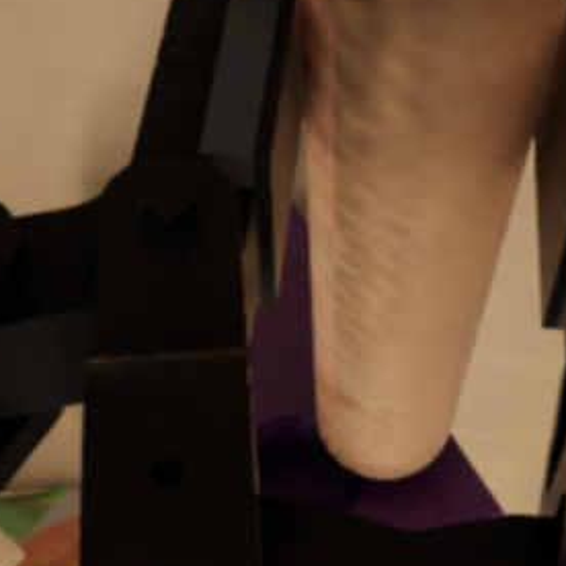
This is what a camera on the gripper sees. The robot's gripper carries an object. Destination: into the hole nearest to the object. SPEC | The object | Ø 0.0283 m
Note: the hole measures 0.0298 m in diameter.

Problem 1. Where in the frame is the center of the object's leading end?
[384, 416]
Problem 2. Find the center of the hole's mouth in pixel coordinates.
[296, 469]
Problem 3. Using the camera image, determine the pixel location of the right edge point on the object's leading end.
[451, 420]
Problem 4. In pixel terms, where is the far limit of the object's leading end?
[386, 354]
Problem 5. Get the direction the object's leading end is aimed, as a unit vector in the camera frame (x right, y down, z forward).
[-0.07, 0.33, 0.94]
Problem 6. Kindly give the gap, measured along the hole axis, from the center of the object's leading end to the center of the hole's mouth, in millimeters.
8
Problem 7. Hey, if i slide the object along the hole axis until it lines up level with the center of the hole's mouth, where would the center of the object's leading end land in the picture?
[381, 439]
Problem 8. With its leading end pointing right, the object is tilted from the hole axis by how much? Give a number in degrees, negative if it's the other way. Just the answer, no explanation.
1
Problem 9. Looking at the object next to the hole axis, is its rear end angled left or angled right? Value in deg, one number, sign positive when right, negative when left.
-1
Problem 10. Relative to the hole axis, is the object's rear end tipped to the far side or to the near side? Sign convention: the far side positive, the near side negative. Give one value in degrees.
-19
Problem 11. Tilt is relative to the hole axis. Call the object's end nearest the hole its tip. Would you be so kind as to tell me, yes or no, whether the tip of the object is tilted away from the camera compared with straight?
Yes
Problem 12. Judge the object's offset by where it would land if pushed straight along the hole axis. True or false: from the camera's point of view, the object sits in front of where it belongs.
False
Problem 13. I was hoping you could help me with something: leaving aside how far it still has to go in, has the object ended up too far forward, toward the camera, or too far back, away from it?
back
